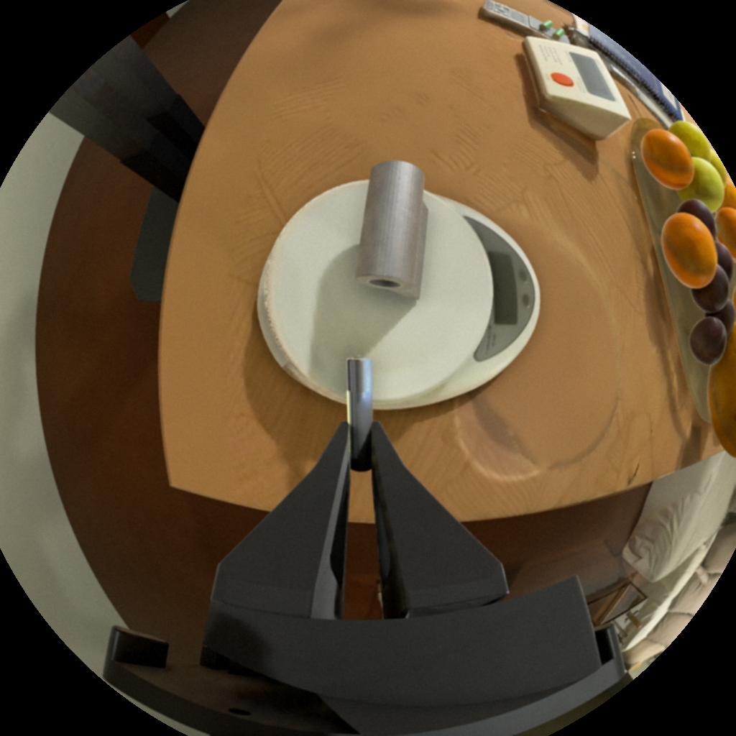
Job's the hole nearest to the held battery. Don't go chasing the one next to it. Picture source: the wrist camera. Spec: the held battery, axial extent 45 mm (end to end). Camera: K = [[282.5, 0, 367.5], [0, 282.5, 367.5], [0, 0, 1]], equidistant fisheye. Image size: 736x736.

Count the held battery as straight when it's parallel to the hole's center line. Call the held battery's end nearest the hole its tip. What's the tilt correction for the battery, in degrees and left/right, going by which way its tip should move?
8° right

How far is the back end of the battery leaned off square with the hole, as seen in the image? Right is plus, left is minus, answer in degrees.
8°

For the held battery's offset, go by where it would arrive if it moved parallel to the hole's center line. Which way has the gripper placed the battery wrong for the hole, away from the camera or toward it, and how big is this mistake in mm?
Away from the camera, 6.0 mm.

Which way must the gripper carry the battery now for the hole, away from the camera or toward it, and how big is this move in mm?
Toward the camera, 6.0 mm.

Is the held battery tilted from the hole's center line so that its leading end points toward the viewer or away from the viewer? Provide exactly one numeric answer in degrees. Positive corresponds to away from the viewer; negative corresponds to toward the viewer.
0

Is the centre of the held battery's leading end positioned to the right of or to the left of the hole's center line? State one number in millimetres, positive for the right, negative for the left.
-5.8

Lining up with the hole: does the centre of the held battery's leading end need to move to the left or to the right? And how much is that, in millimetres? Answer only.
Right, 5.8 mm
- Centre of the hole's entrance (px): (384, 283)
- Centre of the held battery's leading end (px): (358, 355)
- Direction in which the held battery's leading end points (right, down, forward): [-0.01, -0.99, -0.10]
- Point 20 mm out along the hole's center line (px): (377, 339)
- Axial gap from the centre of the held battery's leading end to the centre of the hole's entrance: 26.7 mm
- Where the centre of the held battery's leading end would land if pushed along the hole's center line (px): (367, 284)
